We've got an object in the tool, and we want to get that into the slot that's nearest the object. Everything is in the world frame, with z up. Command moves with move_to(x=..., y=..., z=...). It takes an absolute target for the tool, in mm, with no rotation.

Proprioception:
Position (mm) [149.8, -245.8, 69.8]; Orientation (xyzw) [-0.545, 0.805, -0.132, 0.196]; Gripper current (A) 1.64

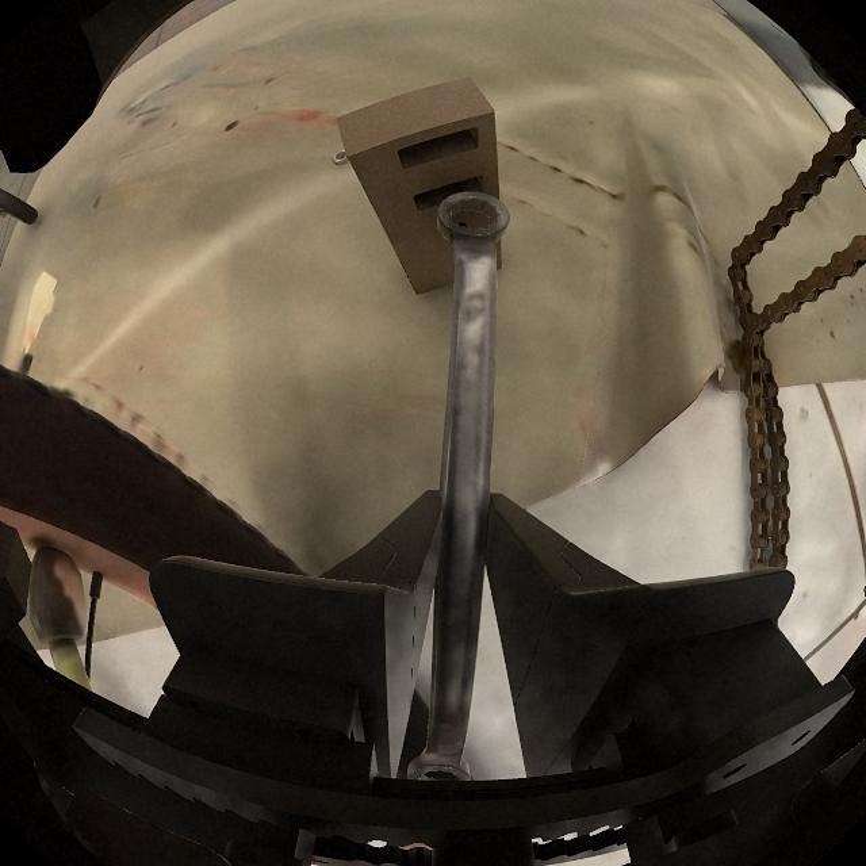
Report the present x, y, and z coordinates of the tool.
[149.8, -245.8, 69.8]
